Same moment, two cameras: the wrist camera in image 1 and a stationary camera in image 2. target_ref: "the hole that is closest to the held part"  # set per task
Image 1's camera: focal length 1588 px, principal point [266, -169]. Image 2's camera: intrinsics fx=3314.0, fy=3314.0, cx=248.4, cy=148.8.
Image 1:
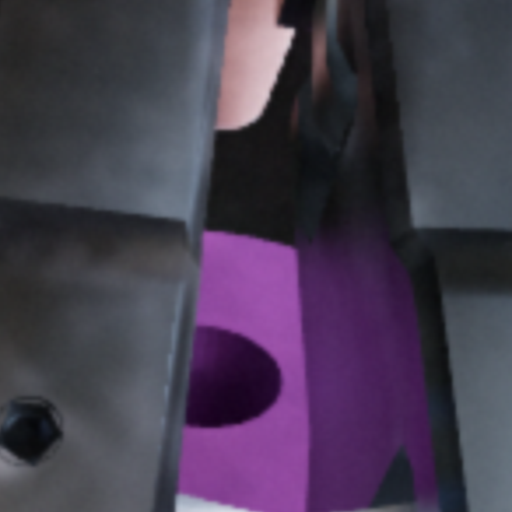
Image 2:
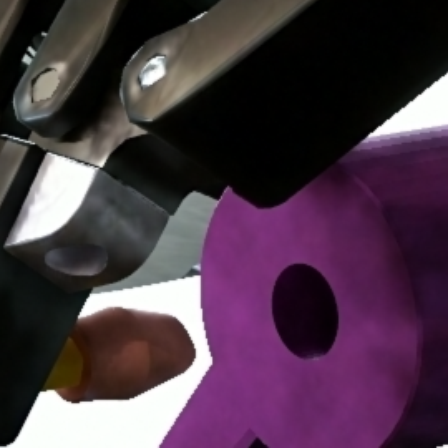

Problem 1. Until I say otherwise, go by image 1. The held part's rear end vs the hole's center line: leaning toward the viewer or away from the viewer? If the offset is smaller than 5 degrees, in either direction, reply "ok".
ok
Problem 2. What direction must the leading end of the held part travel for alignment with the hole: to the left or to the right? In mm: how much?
1.6 mm right
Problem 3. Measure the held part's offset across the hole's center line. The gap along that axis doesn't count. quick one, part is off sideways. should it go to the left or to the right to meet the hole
to the right
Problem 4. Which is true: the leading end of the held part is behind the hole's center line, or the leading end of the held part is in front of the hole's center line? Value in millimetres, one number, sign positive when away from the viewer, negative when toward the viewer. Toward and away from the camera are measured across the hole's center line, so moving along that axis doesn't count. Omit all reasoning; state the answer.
+0.1
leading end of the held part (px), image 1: [210, 117]
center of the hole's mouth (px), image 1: [200, 373]
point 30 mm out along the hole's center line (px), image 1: [235, 67]
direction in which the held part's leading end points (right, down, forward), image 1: [-0.11, 0.95, 0.30]
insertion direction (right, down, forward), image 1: [-0.11, 0.95, 0.28]
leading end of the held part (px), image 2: [185, 341]
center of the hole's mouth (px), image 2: [304, 311]
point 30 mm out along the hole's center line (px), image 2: [153, 342]
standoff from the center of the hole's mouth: 25.1 mm
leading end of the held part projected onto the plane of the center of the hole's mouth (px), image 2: [311, 315]
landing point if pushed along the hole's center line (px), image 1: [182, 371]
